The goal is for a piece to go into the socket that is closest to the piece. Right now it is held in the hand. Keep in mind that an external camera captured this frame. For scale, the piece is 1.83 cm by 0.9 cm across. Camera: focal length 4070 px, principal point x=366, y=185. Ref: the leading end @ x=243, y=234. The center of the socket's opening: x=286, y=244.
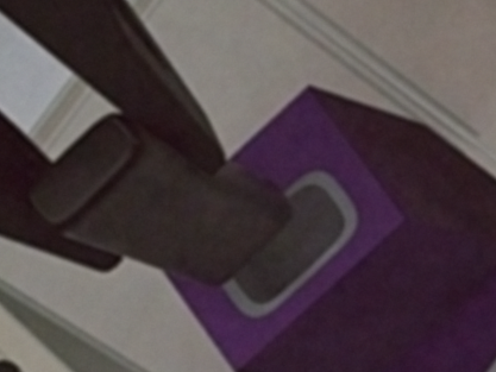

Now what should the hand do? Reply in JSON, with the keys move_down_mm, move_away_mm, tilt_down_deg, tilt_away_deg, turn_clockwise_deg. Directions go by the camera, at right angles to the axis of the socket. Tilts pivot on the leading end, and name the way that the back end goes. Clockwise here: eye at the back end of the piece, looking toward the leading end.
{"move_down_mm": -0.2, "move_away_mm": -4.4, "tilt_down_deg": 3, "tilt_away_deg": 4, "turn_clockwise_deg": 2}
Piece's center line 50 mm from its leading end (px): x=107, y=180
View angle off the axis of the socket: 27°
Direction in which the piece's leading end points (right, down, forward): [0.34, 0.16, 0.93]
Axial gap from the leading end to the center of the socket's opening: 0.58 cm
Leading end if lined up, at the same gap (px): x=269, y=239
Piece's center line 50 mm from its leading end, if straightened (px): x=79, y=193
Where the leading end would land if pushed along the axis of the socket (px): x=260, y=239
